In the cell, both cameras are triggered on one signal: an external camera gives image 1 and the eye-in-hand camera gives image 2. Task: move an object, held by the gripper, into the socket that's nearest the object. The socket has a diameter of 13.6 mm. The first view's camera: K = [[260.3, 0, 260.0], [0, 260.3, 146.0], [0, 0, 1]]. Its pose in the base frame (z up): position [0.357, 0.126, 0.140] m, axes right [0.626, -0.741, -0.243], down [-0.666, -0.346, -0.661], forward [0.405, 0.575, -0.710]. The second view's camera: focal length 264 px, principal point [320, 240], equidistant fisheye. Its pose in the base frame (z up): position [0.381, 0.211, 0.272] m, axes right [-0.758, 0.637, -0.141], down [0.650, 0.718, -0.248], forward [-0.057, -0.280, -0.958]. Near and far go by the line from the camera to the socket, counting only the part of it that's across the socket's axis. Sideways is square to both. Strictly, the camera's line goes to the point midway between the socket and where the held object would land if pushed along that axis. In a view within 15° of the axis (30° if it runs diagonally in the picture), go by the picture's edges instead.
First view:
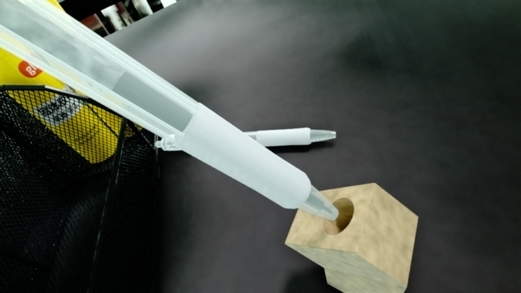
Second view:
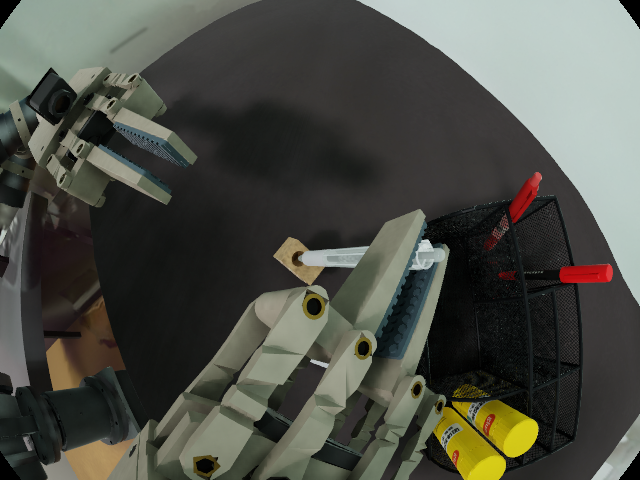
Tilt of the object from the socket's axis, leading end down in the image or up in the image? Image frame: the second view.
Down
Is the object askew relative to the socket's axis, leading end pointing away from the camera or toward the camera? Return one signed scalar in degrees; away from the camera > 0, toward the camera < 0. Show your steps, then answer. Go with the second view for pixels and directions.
Leading end at [300, 258]
50 mm back along its center line: [326, 258]
If it were straight, that would be at [330, 272]
The difference has a component of 8.1 px toward the camera
At about 1.26 px/mm, that's 8.1 / 1.26 = 6.4 mm
Its back end leans asin(6.4 / 50) = 7° that way, so its leading end points away from the camera
Answer: 7
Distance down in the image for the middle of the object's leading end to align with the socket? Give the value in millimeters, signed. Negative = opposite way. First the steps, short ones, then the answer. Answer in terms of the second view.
Leading end at [300, 258], socket at [299, 258]
Gap along the axis ≈ 2.2 mm
Pushed straight in, it lands at [299, 257]
Its miss has a component of 0.9 px up in the image
Scale that way ≈ 1.18 px/mm
Offset = 0.9 / 1.18 = 0.8 mm
Answer: 0.8
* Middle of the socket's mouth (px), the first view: [337, 215]
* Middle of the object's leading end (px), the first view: [333, 214]
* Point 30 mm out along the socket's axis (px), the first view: [266, 166]
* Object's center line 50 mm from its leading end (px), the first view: [204, 134]
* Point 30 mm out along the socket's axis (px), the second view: [315, 266]
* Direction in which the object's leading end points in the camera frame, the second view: [-0.42, 0.07, 0.90]
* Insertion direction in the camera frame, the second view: [-0.46, -0.13, 0.88]
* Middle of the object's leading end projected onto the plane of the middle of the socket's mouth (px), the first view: [337, 217]
